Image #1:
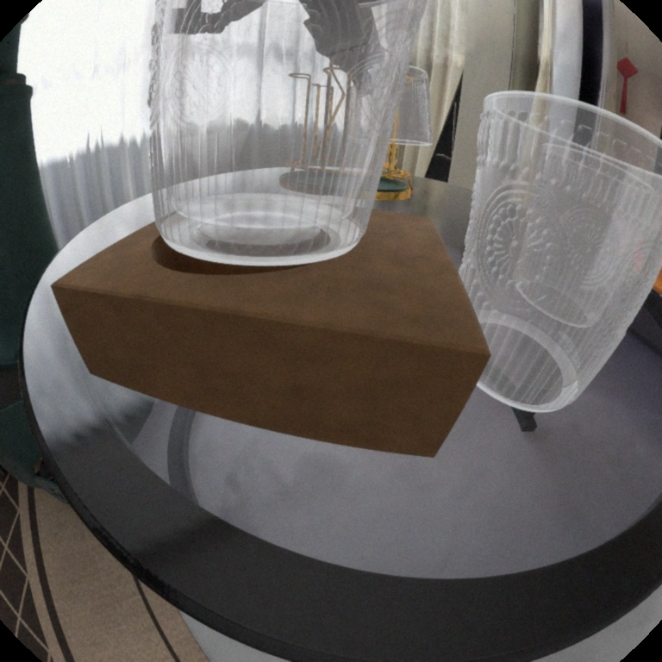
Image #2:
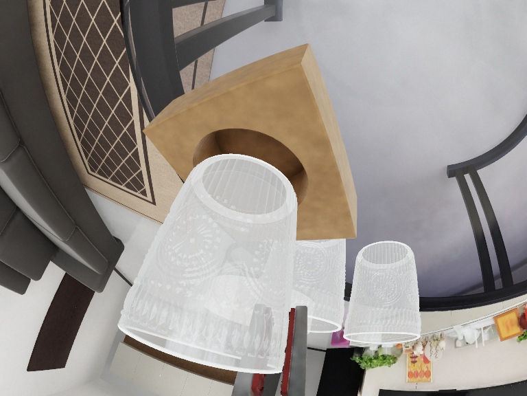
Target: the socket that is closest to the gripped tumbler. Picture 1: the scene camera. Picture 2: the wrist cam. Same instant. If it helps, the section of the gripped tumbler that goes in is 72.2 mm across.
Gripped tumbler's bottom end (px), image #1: [260, 231]
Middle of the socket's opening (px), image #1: [250, 230]
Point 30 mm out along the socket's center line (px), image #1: [248, 147]
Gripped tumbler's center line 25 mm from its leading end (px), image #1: [266, 156]
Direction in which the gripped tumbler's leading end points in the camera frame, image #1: [-0.14, 0.81, 0.57]
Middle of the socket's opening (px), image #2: [247, 179]
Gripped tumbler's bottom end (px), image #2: [243, 190]
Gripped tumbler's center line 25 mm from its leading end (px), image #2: [233, 224]
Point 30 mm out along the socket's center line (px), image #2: [231, 219]
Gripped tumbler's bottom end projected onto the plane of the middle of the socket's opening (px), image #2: [244, 187]
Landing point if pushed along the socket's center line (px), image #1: [260, 237]
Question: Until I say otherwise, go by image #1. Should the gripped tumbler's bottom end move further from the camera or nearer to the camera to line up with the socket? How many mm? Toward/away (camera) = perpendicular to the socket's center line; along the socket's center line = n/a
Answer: 8 mm further
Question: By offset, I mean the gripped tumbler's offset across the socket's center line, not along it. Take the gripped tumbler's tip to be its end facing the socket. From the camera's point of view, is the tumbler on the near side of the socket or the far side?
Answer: The near side.
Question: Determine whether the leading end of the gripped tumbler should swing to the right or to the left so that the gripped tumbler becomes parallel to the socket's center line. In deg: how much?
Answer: 5 deg right
